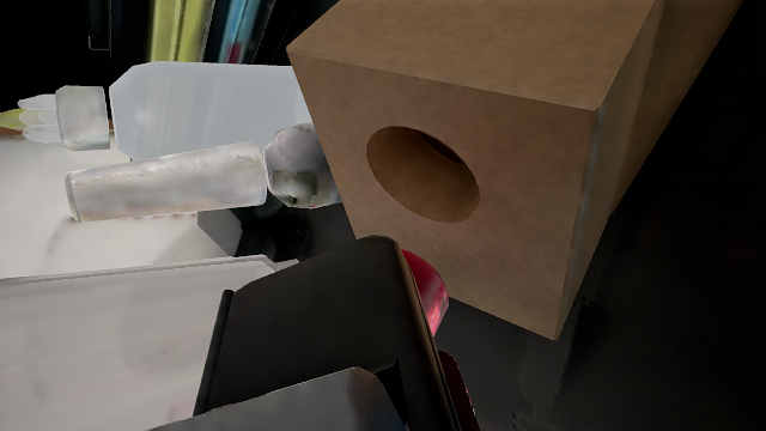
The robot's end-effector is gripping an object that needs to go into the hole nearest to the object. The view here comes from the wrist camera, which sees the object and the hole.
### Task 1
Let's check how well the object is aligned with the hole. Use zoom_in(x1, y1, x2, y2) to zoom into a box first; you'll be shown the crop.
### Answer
zoom_in(250, 30, 590, 370)
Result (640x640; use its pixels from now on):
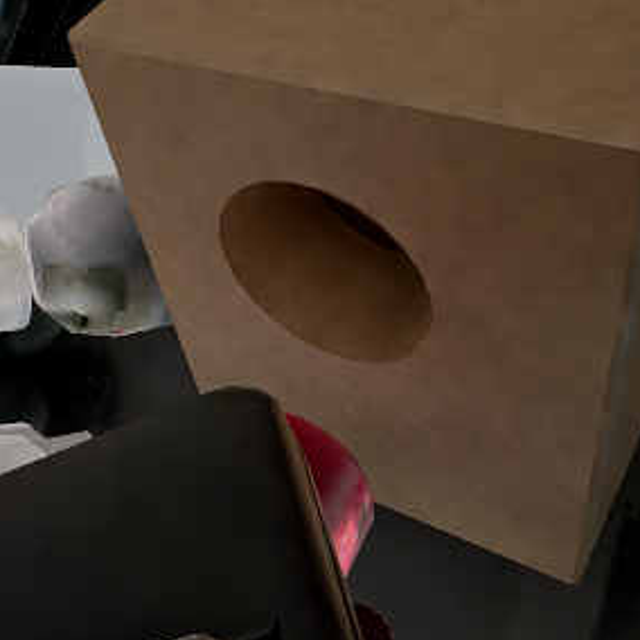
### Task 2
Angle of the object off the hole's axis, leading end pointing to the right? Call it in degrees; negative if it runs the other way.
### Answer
3
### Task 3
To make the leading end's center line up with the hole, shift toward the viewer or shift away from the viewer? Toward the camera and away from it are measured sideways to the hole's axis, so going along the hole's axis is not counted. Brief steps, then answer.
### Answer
Leading end at (302, 464), hole at (320, 278)
Gap along the axis ≈ 8.6 mm
Pushed straight in, it lands at (355, 383)
Its miss has a component of 67.4 px away from the viewer
Scale that way ≈ 7.07 px/mm
Offset = 67.4 / 7.07 = 9.5 mm
Answer: Toward
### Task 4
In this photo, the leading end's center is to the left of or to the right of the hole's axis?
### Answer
Right
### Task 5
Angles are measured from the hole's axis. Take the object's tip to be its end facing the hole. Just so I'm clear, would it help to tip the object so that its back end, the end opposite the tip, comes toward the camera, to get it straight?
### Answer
No
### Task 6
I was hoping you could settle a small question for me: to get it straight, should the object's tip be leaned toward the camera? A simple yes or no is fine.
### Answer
Yes
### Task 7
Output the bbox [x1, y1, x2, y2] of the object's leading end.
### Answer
[227, 396, 382, 528]
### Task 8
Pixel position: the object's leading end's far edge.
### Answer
(273, 499)
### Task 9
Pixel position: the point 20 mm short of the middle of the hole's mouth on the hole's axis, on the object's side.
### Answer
(163, 495)
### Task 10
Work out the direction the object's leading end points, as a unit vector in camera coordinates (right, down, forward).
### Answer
[0.53, -0.60, 0.60]
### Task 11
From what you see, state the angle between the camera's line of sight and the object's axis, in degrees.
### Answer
57
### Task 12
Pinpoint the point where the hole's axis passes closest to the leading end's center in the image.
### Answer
(259, 363)
